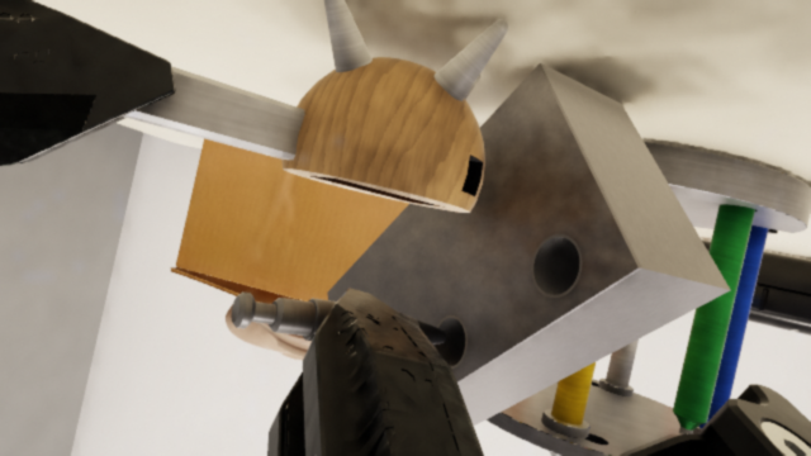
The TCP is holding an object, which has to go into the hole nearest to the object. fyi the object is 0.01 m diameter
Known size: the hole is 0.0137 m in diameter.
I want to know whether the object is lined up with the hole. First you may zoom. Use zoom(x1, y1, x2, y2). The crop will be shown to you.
zoom(410, 260, 540, 390)
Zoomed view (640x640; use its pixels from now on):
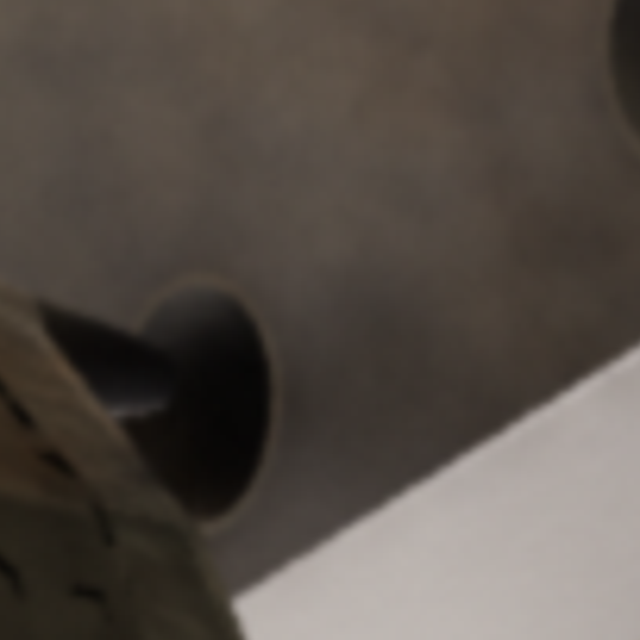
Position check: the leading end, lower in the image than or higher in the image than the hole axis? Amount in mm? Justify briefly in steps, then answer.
Leading end at [157, 377], hole at [194, 404]
Gap along the axis ≈ 5.4 mm
Pushed straight in, it lands at [232, 385]
Its miss has a component of 22.5 px up in the image
Scale that way ≈ 17.77 px/mm
Offset = 22.5 / 17.77 = 1.3 mm
Answer: higher, 1.3 mm
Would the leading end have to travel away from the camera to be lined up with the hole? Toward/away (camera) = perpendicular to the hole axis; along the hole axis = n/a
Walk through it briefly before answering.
Leading end at [157, 377], hole at [194, 404]
Gap along the axis ≈ 5.4 mm
Pushed straight in, it lands at [232, 385]
Its miss has a component of 36.6 px towards the camera
Scale that way ≈ 11.14 px/mm
Offset = 36.6 / 11.14 = 3.3 mm
Answer: yes
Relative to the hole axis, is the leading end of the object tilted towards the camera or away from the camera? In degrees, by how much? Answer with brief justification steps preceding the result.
Leading end at [157, 377]
10 mm back along its center line: [6, 357]
If it were straight, that would be at [9, 362]
The difference has a component of 3.7 px away from the camera
At about 10.68 px/mm, that's 3.7 / 10.68 = 0.3 mm
Its tail end leans asin(0.3 / 10) = 2° that way, so its leading end points towards the camera
Answer: towards, 2°
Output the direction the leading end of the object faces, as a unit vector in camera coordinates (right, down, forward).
[0.84, 0.21, 0.50]
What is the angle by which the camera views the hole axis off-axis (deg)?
51°
